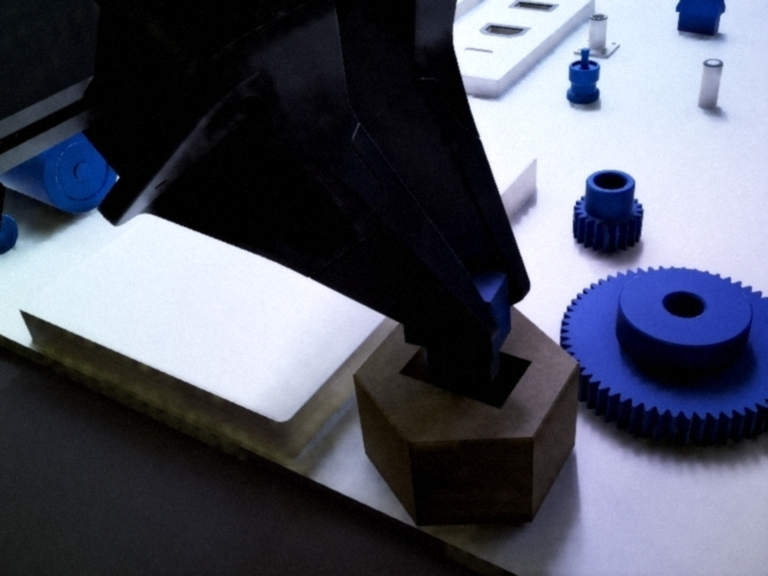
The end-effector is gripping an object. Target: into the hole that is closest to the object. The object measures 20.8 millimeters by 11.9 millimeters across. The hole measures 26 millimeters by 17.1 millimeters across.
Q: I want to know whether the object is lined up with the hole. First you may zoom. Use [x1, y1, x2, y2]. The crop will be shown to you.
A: [330, 230, 610, 510]
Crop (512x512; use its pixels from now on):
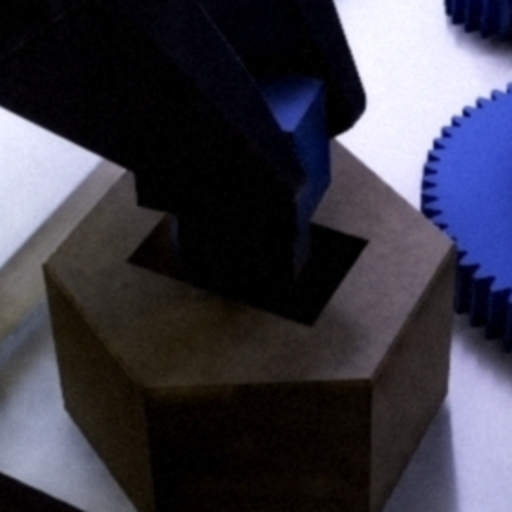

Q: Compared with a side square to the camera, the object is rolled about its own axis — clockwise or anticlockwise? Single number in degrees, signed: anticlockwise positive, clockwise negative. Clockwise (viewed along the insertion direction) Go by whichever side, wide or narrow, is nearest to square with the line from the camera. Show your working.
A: Across its leading end, its midline runs from (179, 244) to (300, 271)
Square to the camera, that would run from (173, 261) to (304, 253)
So it's rolled about 25° clockwise
Answer: -25

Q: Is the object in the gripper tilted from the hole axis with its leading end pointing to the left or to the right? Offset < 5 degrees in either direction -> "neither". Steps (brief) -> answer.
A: Leading end at (238, 257)
10 mm back along its center line: (234, 195)
If it were straight, that would be at (235, 197)
The difference has a component of 1.4 px to the left
At about 8.21 px/mm, that's 1.4 / 8.21 = 0.2 mm
Its top leans asin(0.2 / 10) = 1° that way, so its leading end points to the right
Answer: neither

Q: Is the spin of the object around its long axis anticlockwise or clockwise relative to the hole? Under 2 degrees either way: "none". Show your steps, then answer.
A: Across its leading end, its midline runs from (179, 244) to (300, 271)
Matched to the hole, that would run from (182, 240) to (297, 275)
So it's rolled about 6° anticlockwise
Answer: Anticlockwise

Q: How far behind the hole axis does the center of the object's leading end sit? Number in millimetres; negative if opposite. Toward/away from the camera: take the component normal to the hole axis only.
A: -1.9

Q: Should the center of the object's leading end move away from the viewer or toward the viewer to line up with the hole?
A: Away

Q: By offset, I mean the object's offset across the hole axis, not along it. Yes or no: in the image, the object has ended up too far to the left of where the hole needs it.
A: Yes

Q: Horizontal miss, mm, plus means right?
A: -1.1 mm

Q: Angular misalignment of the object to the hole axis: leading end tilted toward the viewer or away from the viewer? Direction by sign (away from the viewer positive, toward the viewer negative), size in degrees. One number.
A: -2
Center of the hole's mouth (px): (247, 251)
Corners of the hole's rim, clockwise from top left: (190, 183), (369, 240), (311, 327), (125, 262)
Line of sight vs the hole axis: 47 degrees
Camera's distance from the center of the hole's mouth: 19.7 cm
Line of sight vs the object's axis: 50 degrees
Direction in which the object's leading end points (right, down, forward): [0.11, 0.82, 0.56]
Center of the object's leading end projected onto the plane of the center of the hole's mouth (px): (238, 261)
